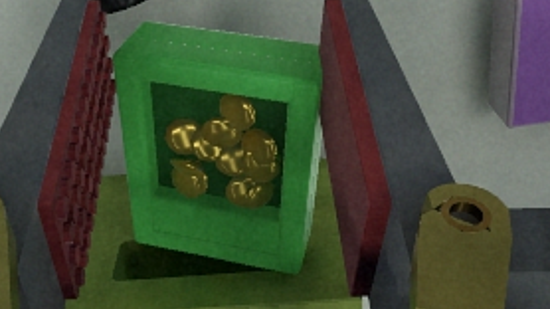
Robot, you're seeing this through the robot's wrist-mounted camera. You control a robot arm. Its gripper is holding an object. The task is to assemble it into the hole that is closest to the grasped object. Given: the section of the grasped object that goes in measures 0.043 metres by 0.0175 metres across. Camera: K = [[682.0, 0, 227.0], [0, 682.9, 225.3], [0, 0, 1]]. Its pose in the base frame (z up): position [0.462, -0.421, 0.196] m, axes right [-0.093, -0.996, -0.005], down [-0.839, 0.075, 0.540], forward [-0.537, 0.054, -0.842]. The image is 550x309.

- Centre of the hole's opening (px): [198, 254]
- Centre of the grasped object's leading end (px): [223, 238]
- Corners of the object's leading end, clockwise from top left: [156, 203], [311, 233], [298, 278], [133, 244]
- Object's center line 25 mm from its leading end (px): [223, 161]
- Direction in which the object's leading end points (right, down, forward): [0.00, 0.74, 0.68]
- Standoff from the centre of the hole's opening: 4.3 mm
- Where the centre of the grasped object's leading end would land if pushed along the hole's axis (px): [224, 252]
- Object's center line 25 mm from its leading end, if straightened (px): [213, 151]
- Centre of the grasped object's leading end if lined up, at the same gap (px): [196, 240]

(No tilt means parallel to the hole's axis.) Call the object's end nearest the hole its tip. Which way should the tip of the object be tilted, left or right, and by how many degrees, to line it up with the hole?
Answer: Right, 4 degrees

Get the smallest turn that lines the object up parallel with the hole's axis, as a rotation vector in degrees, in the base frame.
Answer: [0, 10, 5]

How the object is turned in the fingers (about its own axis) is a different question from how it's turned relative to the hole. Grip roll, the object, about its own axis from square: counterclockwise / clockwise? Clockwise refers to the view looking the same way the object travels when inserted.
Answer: Clockwise

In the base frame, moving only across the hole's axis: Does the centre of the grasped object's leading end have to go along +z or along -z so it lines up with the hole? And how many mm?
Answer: 0.1 mm +z

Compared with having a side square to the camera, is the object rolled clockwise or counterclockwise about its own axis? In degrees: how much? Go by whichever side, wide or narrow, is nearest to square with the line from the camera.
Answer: 16 degrees clockwise

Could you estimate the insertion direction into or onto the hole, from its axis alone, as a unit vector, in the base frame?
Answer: [-1.00, 0.00, 0.00]

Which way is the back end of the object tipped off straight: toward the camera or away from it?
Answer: The back end is tipped toward the camera.

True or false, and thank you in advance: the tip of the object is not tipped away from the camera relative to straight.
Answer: False

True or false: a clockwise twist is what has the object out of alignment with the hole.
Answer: True

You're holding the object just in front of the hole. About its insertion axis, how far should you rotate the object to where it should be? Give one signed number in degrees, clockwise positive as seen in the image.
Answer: -16°

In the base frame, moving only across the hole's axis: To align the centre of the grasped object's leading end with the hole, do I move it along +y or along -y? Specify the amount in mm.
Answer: 6.8 mm +y
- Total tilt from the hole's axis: 11 degrees
